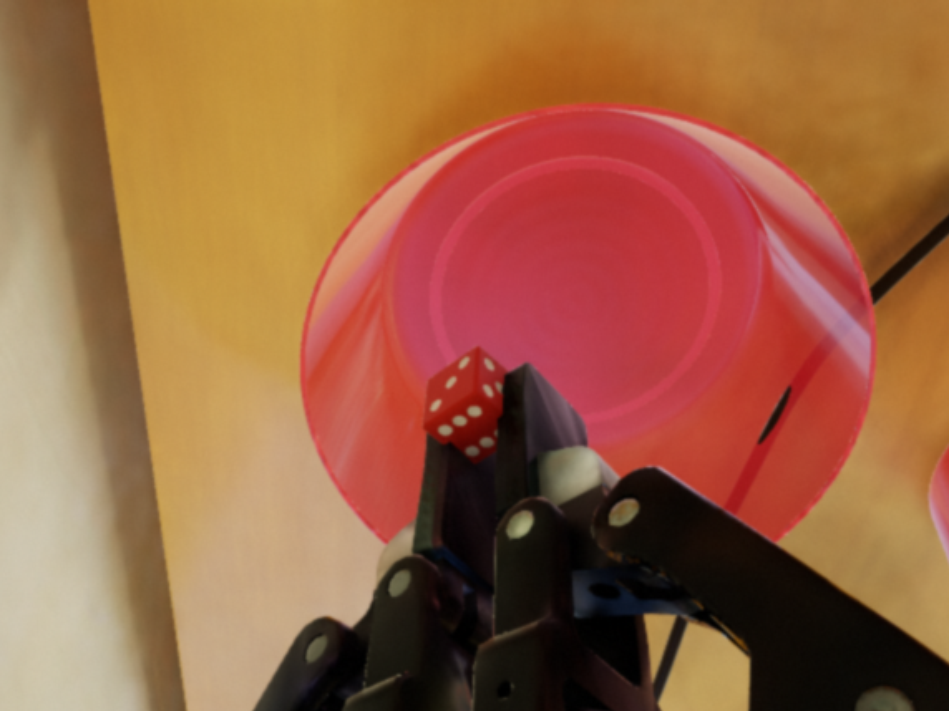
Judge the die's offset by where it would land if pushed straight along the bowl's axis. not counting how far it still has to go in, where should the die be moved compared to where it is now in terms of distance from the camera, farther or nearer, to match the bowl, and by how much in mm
farther, 7.8 mm
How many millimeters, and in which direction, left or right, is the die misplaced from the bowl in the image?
21.7 mm, left
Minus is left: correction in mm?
21.7 mm
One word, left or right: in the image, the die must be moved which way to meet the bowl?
right
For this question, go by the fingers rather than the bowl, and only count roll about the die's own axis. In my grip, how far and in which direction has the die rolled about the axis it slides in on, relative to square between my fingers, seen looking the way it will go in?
5° counterclockwise
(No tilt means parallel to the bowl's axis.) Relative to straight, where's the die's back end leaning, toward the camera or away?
It's leaning away from the camera.
